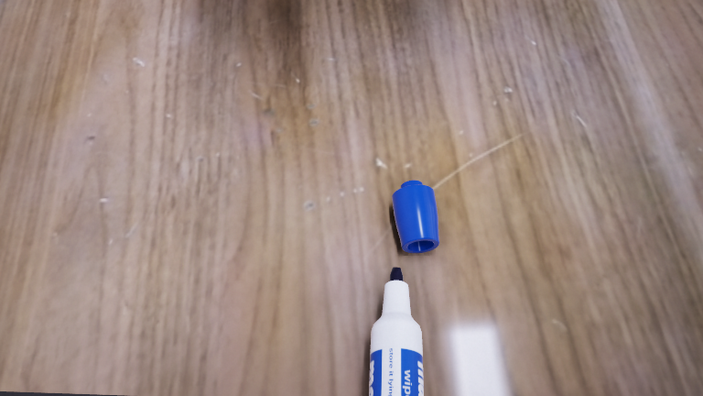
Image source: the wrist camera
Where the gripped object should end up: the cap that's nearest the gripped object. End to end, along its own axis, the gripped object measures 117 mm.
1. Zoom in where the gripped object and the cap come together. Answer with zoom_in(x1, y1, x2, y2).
zoom_in(340, 200, 480, 340)
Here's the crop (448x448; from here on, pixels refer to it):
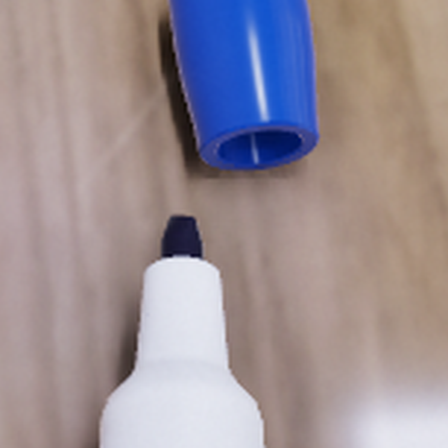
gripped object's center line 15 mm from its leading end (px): (177, 325)
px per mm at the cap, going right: 8.0
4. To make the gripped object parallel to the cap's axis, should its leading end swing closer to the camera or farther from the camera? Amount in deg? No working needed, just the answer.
9 deg closer
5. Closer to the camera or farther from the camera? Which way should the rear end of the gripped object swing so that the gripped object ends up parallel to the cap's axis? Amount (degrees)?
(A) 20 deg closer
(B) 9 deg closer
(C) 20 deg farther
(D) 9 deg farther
D
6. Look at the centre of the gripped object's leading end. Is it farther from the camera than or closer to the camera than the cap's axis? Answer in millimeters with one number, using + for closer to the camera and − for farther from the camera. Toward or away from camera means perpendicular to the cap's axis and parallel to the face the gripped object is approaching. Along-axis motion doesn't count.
7
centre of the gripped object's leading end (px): (177, 210)
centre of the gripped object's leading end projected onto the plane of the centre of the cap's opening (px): (168, 139)
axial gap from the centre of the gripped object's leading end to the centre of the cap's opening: 9 mm
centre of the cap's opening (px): (259, 148)
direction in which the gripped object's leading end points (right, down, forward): [0.05, -0.81, 0.59]
